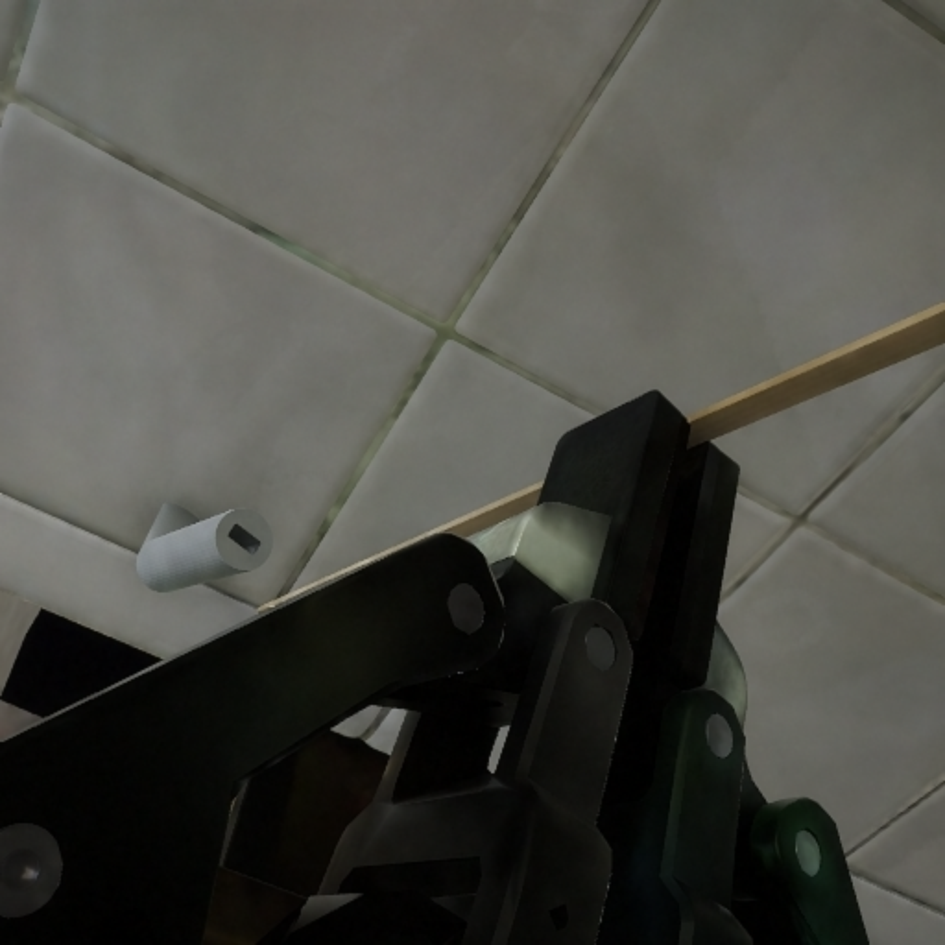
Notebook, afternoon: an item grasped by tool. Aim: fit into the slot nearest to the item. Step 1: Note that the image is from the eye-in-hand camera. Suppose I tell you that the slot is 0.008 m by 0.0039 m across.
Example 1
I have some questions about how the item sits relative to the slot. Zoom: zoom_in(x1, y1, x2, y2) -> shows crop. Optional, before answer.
zoom_in(110, 410, 430, 730)
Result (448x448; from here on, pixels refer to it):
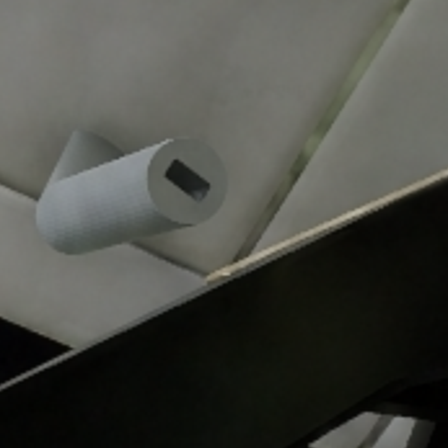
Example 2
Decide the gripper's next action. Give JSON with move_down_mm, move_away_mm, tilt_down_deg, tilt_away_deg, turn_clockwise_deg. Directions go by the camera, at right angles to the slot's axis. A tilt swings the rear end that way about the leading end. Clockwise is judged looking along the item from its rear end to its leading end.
{"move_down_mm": -18.1, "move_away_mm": 0.3, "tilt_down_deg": 6, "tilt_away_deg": -3, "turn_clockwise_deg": 14}
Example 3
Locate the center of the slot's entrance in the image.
(187, 180)
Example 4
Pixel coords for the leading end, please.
(220, 284)
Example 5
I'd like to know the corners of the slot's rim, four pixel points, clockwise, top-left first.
(175, 157), (212, 185), (200, 204), (163, 175)
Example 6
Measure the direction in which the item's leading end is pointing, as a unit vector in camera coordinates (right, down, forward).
[-0.62, 0.30, 0.72]
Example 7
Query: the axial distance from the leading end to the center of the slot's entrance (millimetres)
3
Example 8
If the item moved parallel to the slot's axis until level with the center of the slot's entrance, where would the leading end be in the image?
(211, 286)
